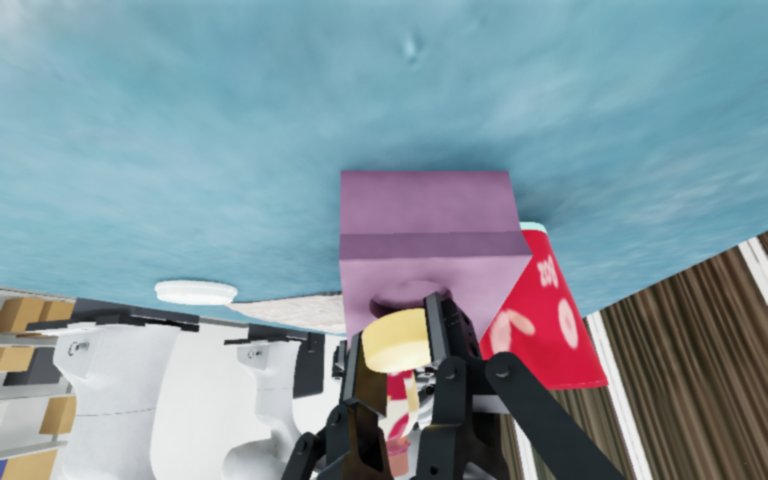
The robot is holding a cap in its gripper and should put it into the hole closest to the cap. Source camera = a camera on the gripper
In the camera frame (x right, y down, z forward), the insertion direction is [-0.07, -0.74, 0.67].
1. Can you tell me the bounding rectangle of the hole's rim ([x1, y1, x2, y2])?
[368, 281, 453, 324]
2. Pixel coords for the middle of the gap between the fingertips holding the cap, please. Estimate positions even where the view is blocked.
[404, 332]
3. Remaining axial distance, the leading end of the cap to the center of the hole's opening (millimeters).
12 mm
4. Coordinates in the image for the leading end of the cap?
[400, 325]
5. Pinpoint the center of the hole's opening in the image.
[411, 304]
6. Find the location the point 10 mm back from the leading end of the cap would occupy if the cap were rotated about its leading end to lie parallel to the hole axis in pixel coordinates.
[402, 345]
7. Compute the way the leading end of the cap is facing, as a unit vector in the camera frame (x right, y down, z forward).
[-0.20, -0.76, 0.62]
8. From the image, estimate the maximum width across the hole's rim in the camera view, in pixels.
85
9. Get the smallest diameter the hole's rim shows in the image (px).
42
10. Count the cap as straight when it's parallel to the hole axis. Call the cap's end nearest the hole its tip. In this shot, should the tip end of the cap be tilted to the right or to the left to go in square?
It should be tilted to the right.
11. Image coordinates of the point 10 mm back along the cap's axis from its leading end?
[405, 345]
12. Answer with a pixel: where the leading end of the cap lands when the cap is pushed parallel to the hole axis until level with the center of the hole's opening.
[397, 303]
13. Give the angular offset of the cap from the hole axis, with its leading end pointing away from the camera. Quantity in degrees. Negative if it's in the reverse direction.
-4
